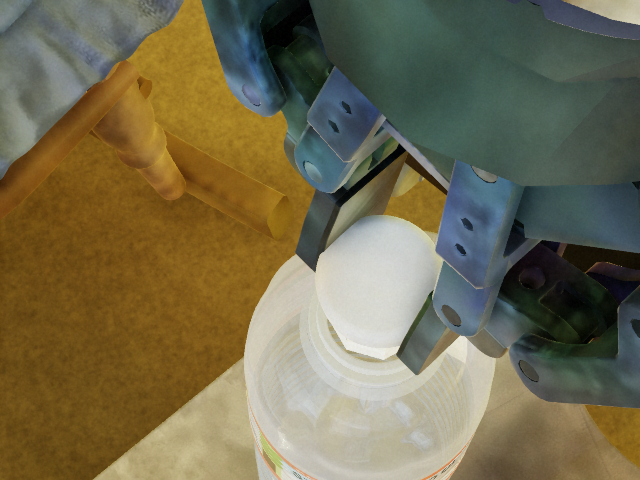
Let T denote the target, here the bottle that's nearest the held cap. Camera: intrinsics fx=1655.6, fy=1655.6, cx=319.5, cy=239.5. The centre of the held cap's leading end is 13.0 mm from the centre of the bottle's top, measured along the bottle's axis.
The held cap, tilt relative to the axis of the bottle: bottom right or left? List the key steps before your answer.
Bottom at (382, 284)
10 mm back along its center line: (379, 277)
If it were straight, that would be at (384, 270)
The difference has a component of 4.3 px left
At about 4.69 px/mm, that's 4.3 / 4.69 = 0.9 mm
Its top leans asin(0.9 / 10) = 5° that way, so its bottom points right
Answer: right
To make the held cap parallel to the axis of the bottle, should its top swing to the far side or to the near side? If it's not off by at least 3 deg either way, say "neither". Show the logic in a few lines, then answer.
If it were straight, the held cap would be seen about 18° from end-on
It's seen about 10° from end-on
Its top leans 18 - 10 = 8° to the near side, so its bottom points to the far side
Answer: far side
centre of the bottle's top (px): (378, 302)
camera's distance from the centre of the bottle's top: 37.6 cm
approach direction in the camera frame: [-0.02, 0.33, 0.94]
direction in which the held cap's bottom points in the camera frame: [0.10, 0.19, 0.98]
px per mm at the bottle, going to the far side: 4.2
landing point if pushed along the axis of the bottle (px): (379, 302)
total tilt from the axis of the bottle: 10 deg
